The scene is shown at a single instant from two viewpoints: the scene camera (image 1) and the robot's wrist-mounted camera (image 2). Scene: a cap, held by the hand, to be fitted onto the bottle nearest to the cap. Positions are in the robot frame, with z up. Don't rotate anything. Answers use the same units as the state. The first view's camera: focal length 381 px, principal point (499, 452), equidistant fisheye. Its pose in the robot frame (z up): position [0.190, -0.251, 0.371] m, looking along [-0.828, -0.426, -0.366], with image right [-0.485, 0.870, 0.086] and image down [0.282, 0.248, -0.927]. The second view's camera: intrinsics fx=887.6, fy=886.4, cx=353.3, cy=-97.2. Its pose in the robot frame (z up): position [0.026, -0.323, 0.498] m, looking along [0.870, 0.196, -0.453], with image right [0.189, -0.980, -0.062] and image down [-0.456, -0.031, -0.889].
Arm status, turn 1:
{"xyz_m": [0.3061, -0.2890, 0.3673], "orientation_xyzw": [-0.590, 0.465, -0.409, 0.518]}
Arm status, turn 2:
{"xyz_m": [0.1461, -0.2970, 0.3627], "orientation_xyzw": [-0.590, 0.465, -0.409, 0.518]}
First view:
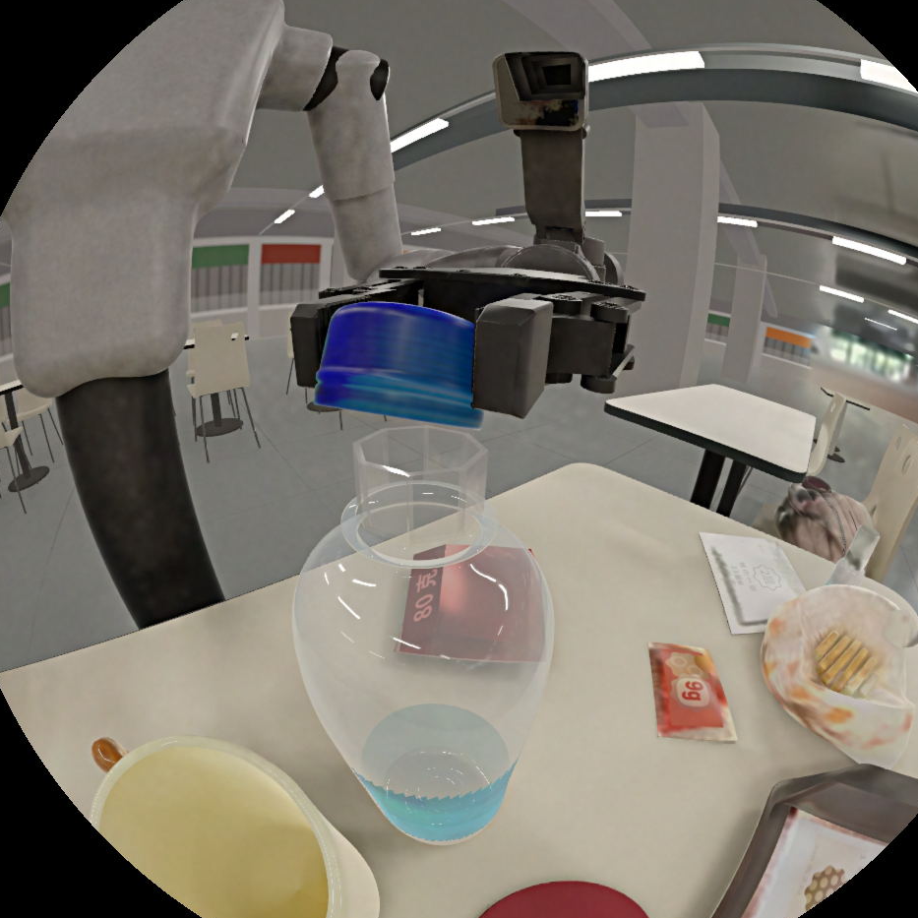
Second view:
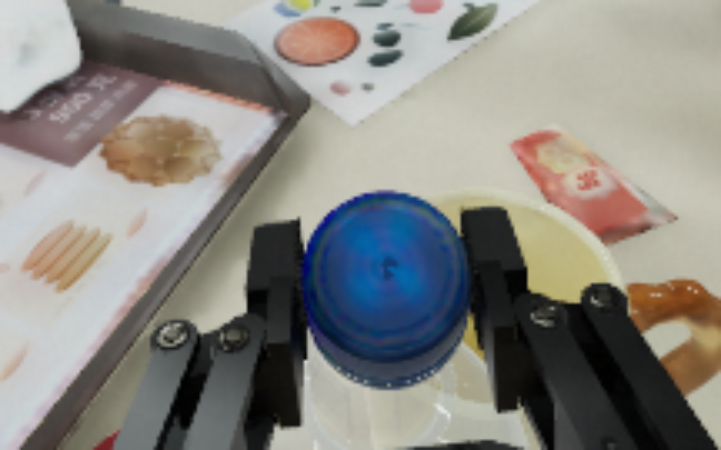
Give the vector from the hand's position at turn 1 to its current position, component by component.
[-0.1600, -0.0080, -0.0046]
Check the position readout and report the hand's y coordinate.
-0.2970 m
